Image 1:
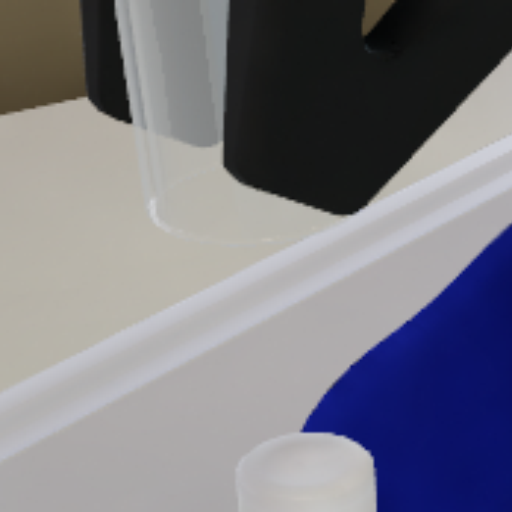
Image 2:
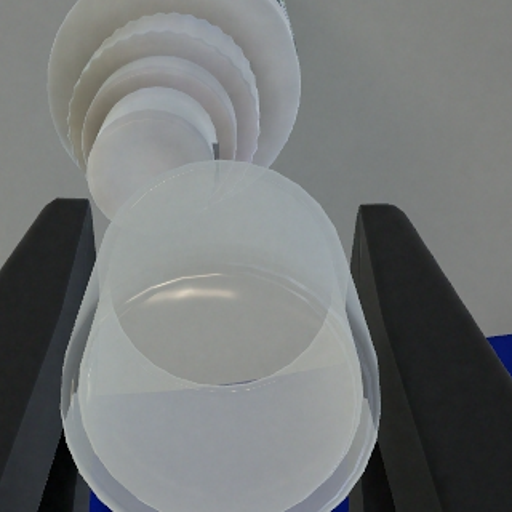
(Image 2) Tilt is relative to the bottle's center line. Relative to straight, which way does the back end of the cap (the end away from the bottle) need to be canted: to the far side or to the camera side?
Far side
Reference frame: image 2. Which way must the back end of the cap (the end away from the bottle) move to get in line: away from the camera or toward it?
Away from the camera
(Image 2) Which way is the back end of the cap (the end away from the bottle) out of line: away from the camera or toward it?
Toward it
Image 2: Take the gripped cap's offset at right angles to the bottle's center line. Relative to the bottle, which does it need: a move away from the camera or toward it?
toward
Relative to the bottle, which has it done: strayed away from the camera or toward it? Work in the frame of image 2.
away
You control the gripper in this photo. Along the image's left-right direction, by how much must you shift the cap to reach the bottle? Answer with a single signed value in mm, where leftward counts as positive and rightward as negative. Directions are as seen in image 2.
+8.0 mm
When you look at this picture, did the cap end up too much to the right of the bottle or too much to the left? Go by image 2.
right
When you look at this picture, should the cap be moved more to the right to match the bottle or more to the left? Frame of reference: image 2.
left
